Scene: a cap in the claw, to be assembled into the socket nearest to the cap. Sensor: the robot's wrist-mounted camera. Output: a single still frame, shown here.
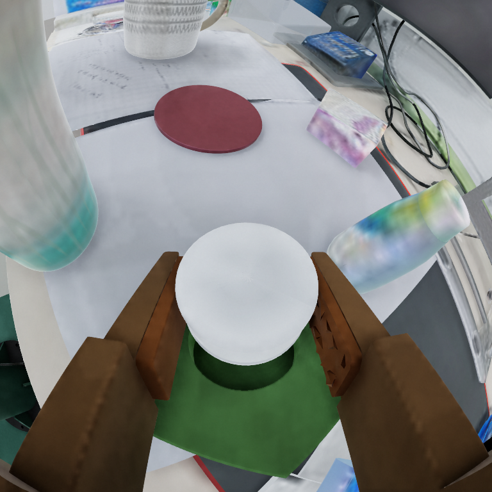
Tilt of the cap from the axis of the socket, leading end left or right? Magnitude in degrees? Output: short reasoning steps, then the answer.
Leading end at [245, 305]
10 mm back along its center line: [246, 289]
If it were straight, that would be at [246, 280]
The difference has a component of 0.5 px right
At about 4.57 px/mm, that's 0.5 / 4.57 = 0.1 mm
Its back end leans asin(0.1 / 10) = 1° that way, so its leading end points left
Answer: Left, 1°

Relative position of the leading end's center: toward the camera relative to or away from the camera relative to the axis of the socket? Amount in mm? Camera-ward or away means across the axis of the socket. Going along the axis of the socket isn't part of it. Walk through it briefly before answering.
Leading end at [245, 305], socket at [243, 337]
Gap along the axis ≈ 16.3 mm
Pushed straight in, it lands at [245, 335]
Its miss has a component of 1.7 px away from the camera
Scale that way ≈ 2.85 px/mm
Offset = 1.7 / 2.85 = 0.6 mm
Answer: Away, 0.6 mm

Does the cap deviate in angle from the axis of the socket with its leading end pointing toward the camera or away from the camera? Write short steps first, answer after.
Leading end at [245, 305]
10 mm back along its center line: [246, 289]
If it were straight, that would be at [246, 280]
The difference has a component of 8.3 px toward the camera
At about 3.53 px/mm, that's 8.3 / 3.53 = 2.4 mm
Its back end leans asin(2.4 / 10) = 14° that way, so its leading end points away from the camera
Answer: Away
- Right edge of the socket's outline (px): [299, 336]
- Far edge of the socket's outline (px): [244, 293]
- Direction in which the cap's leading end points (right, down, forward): [-0.02, 0.57, 0.82]
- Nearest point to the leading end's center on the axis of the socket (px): [244, 307]
